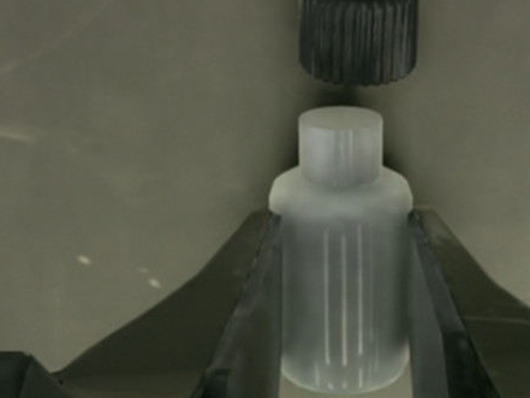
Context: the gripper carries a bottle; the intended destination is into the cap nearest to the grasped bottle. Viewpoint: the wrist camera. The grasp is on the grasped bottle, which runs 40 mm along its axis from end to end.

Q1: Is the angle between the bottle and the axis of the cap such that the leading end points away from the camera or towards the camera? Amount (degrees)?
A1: away, 12 deg

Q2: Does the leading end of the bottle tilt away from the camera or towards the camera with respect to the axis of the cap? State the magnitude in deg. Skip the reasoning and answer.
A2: away, 12 deg

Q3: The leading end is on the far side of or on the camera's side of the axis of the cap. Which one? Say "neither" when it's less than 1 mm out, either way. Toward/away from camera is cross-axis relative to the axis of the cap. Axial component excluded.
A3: far side

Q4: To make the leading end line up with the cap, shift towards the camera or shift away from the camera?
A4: towards

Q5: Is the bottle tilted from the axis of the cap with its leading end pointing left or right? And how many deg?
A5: left, 1 deg

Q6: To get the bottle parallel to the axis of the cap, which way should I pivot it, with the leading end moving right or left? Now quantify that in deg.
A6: right, 1 deg

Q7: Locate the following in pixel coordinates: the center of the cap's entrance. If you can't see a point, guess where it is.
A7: x=357, y=63

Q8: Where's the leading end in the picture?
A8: x=340, y=118

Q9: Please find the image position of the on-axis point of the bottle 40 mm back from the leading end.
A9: x=340, y=364

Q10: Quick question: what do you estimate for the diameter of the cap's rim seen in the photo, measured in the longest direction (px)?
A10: 95 px

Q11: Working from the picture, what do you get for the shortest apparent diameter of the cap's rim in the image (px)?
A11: 41 px

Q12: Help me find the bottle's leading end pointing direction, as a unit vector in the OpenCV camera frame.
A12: [-0.01, -0.95, -0.32]

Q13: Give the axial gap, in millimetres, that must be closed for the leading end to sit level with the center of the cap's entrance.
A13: 10.0 mm

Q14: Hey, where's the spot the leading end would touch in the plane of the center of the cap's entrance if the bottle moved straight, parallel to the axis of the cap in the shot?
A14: x=342, y=54
